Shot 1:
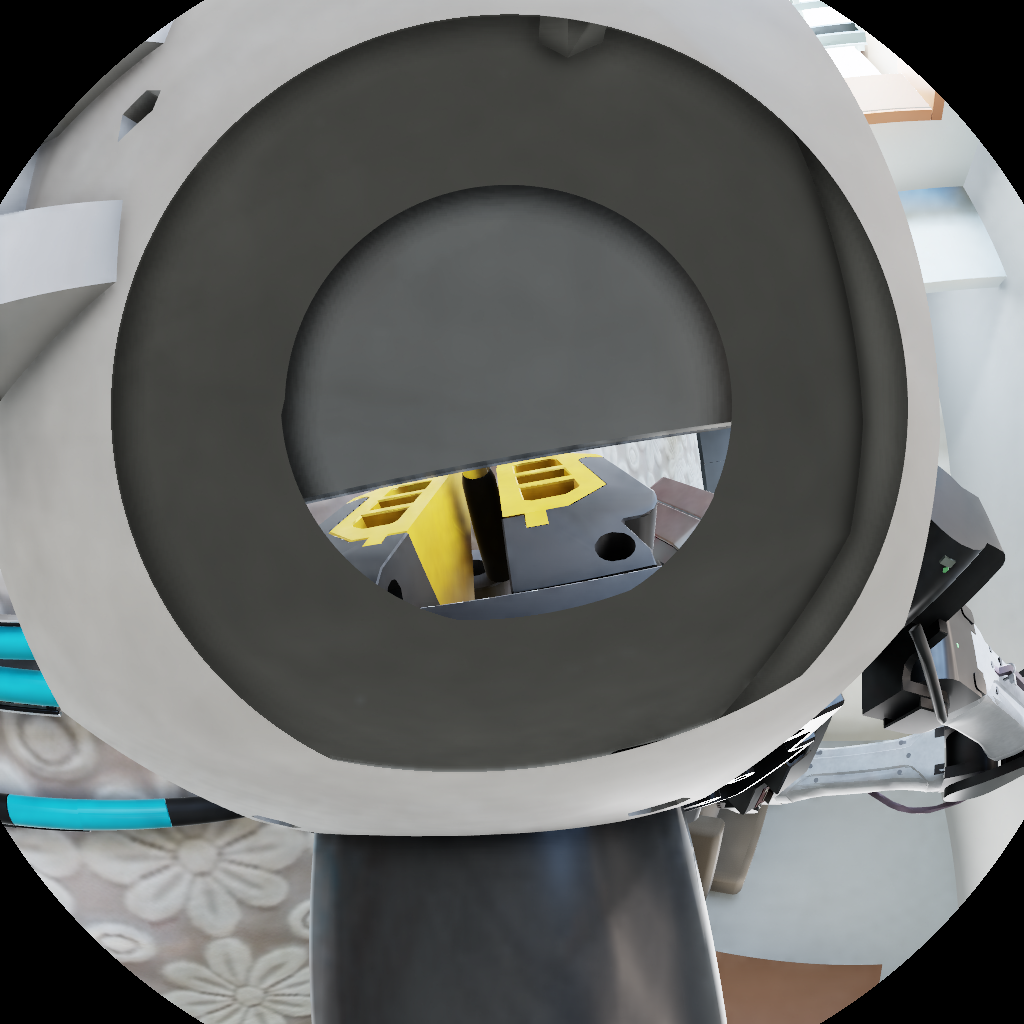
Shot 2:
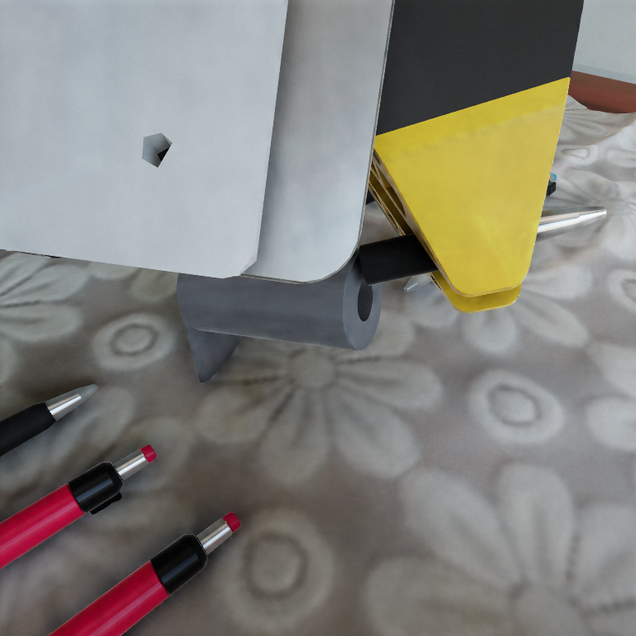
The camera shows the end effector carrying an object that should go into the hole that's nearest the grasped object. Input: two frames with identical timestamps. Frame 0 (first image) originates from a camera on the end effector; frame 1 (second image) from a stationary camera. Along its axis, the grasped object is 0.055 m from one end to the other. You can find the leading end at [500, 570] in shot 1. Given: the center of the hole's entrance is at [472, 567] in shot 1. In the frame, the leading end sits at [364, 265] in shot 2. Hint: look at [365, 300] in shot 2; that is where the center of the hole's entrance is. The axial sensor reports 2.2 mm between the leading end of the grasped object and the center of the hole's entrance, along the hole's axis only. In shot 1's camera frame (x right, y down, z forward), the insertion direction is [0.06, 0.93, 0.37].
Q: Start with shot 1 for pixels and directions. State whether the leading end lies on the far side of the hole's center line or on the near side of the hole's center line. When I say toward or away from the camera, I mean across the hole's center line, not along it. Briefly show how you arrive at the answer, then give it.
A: Shot 1: leading end at [500, 570], hole at [472, 567]
Shot 2: leading end at [364, 265], hole at [365, 300]
Let g be the gap along the axis, d the offset away from shot 1's camera, and s the offset to the right in shot 1
s ≈ 9.5 mm
In shot 1 it looks -1.9 mm out along the axis: 0.88 g + 0.48 d - 0.02 s = -1.9
In shot 2 it looks -8.9 mm across the axis (down is positive): 0.99 d - 0.14 s = -8.9
Solving: g = 2.2 mm, d = -7.6 mm
Answer: Near side
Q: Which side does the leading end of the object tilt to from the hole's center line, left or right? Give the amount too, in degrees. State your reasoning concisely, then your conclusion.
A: Leading end at [500, 570]
30 mm back along its center line: [482, 498]
If it were straight, that would be at [493, 483]
The difference has a component of 13.0 px left
At about 3.43 px/mm, that's 13.0 / 3.43 = 3.8 mm
Its rear end leans asin(3.8 / 30) = 7° that way, so its leading end points right
Answer: Right, 7°
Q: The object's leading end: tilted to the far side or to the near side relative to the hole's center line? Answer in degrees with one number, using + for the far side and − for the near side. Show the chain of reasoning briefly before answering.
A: If it were straight, the object would be seen about 61° from end-on
It's seen about 44° from end-on
Its rear end leans 61 - 44 = 17° to the near side, so its leading end points to the far side
Answer: 17
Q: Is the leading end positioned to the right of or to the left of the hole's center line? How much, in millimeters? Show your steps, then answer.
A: Leading end at [500, 570], hole at [472, 567]
Gap along the axis ≈ 2.2 mm
Pushed straight in, it lands at [501, 575]
Its miss has a component of 27.8 px right
Scale that way ≈ 2.94 px/mm
Offset = 27.8 / 2.94 = 9.5 mm
Answer: Right, 9.5 mm
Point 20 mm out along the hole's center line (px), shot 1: [466, 514]
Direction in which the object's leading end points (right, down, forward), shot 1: [0.15, 0.76, 0.63]
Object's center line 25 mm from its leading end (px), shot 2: [464, 242]
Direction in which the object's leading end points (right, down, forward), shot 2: [-0.94, 0.19, 0.29]
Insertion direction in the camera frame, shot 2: [-0.89, -0.09, 0.45]
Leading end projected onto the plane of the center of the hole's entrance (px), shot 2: [356, 265]
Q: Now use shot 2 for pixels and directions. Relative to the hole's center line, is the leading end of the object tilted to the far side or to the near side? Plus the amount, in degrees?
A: Near side, 11°
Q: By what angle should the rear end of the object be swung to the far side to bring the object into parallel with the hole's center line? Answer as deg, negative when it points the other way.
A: -11
